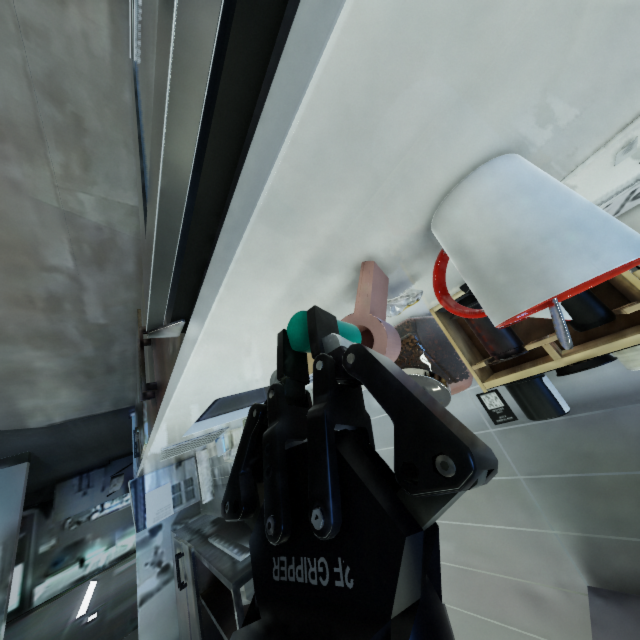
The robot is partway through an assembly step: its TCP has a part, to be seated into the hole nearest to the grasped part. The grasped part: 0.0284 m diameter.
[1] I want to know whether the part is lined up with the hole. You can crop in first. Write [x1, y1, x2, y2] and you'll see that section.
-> [250, 270, 380, 400]
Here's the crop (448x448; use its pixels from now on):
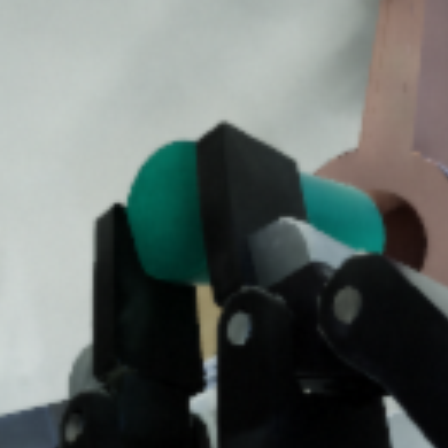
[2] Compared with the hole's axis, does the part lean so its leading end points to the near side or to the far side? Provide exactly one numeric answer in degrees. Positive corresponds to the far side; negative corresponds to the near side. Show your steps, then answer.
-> Leading end at (336, 239)
50 mm back along its center line: (209, 216)
If it were straight, that would be at (232, 220)
The difference has a component of 25.3 px to the far side
At about 4.07 px/mm, that's 25.3 / 4.07 = 6.2 mm
Its back end leans asin(6.2 / 50) = 7° that way, so its leading end points to the near side
Answer: -7
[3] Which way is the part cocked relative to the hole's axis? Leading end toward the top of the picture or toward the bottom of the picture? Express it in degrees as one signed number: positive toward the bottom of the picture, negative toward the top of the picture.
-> 0
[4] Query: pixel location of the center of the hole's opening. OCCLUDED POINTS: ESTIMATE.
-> (372, 244)
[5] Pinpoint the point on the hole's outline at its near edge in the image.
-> (426, 254)
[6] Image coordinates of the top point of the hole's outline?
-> (381, 189)
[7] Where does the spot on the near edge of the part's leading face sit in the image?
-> (385, 248)
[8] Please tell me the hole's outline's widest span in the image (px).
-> 112
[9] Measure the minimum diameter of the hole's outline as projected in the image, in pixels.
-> 105
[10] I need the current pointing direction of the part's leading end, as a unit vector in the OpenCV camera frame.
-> [0.62, 0.16, 0.76]
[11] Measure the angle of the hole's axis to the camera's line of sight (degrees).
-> 22
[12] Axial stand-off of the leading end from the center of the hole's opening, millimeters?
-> Can't tell exactly from this far: probably 20 to 42 mm. A closer look would help.
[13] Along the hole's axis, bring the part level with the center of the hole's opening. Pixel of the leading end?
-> (373, 245)
